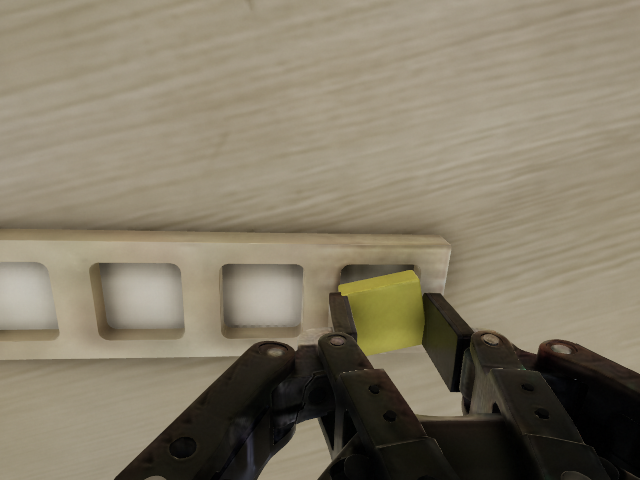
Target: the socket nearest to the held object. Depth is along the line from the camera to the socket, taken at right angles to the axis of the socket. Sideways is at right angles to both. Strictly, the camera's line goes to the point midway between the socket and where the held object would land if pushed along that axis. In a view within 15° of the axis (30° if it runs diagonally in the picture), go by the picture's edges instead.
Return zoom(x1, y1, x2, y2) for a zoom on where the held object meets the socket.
zoom(320, 230, 490, 400)
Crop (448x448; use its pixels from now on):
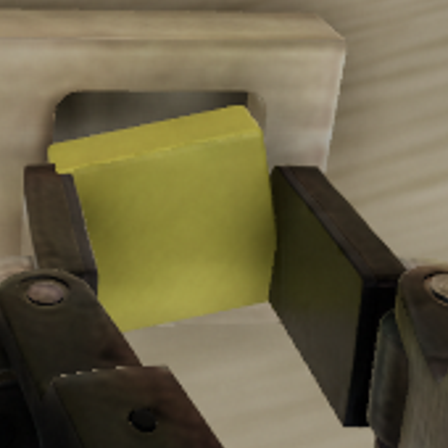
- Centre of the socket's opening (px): (153, 189)
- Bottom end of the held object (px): (158, 205)
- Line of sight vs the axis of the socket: 31°
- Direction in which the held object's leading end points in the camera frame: [-0.06, -0.30, 0.95]
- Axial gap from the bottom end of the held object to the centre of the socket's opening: 7.6 mm
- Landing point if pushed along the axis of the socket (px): (148, 183)
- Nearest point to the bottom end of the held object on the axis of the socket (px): (164, 212)

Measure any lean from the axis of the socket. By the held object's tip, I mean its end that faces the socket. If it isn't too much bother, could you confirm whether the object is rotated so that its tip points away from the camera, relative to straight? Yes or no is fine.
Yes

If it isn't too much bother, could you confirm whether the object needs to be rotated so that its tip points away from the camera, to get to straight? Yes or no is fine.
No

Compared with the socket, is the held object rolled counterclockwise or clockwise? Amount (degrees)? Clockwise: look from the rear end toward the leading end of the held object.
14° counterclockwise

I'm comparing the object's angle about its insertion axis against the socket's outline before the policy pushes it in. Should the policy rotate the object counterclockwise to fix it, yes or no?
No.

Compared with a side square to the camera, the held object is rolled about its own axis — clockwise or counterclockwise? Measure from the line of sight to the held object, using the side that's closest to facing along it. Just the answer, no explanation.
Clockwise
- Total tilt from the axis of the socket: 3°
